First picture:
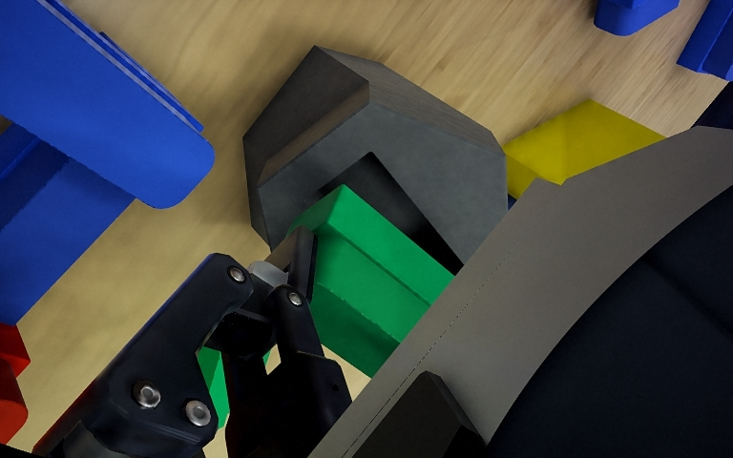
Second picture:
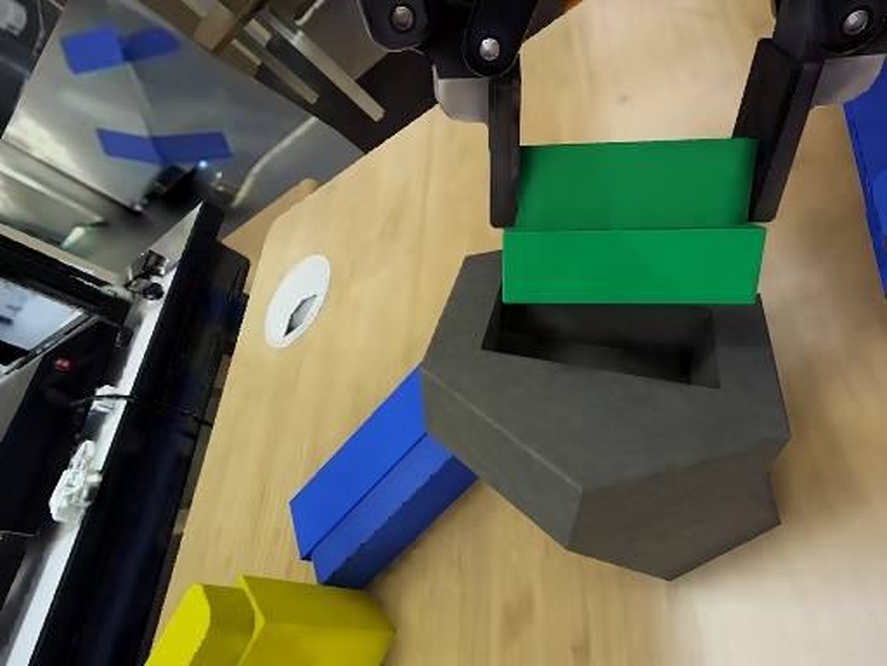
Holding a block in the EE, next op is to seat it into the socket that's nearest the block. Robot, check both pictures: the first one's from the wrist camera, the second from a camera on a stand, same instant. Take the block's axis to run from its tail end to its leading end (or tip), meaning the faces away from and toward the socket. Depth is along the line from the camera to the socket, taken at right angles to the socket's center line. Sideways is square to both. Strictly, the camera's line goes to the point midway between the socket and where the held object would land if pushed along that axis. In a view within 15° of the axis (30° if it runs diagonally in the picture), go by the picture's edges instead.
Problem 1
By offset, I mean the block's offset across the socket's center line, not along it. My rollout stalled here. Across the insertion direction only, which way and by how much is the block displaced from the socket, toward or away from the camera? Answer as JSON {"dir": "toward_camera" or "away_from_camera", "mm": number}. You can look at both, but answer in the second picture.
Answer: {"dir": "away_from_camera", "mm": 3.0}

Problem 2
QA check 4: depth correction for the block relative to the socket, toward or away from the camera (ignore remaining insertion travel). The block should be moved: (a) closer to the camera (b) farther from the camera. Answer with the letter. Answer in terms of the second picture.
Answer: a

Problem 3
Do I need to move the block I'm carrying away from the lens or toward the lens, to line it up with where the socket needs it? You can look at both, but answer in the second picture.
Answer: I need to move it toward the lens.

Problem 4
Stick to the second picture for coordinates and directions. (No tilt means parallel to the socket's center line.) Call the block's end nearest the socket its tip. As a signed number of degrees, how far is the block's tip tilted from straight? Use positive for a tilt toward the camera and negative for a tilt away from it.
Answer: +24°

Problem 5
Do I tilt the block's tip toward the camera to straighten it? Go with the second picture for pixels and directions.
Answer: No.

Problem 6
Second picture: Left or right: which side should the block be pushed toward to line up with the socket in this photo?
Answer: left

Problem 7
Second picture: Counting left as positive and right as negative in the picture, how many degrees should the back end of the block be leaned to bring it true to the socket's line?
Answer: -8°

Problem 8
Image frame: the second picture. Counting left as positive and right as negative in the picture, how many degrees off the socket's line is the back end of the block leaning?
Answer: 8°

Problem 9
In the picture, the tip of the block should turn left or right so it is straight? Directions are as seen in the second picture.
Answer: left
